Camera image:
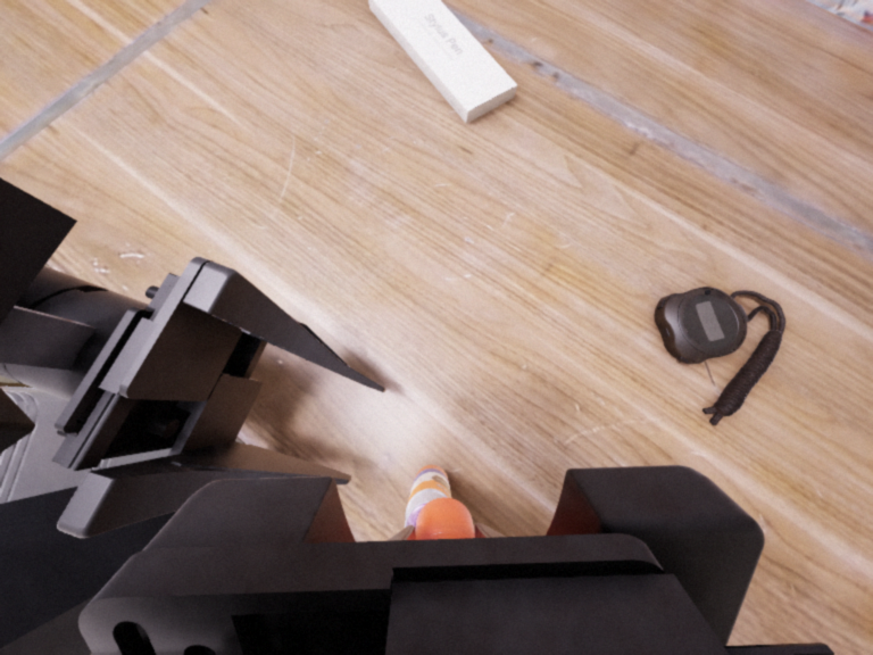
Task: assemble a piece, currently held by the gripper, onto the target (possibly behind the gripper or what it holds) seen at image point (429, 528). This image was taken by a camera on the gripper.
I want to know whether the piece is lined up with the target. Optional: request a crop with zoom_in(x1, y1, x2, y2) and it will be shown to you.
zoom_in(370, 460, 510, 600)
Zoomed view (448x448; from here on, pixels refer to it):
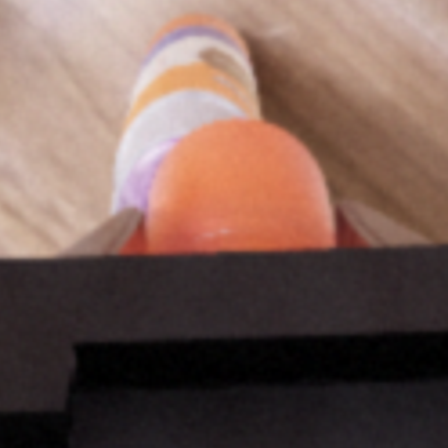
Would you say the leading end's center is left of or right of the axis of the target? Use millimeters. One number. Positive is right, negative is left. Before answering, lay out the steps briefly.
Leading end at (238, 209), target at (190, 218)
Gap along the axis ≈ 4.7 mm
Pushed straight on, it lands at (237, 198)
Its miss has a component of 47.3 px right
Scale that way ≈ 6.5 px/mm
Offset = 47.3 / 6.5 = 7.3 mm
=> 7.3
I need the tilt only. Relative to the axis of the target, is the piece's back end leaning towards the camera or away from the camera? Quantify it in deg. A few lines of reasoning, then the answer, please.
If it were straight, the piece would be seen about 18° from end-on
It's seen about 31° from end-on
Its back end leans 31 - 18 = 13° away from the camera, so its leading end points towards the camera
=> 13° away
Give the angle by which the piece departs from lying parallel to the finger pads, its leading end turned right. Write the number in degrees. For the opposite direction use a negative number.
0
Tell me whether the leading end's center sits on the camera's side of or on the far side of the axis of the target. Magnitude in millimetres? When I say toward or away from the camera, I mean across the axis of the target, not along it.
2.6 mm to the camera's side
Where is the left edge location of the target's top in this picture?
(109, 220)
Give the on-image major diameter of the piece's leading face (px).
184
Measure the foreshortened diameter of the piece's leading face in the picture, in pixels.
179
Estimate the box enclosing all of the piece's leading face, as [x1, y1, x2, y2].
[147, 117, 328, 301]
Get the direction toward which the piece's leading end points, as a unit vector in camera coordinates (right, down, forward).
[0.00, 0.01, 1.00]
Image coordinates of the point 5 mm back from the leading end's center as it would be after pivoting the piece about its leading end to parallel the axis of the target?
(239, 221)
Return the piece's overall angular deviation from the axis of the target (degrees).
13
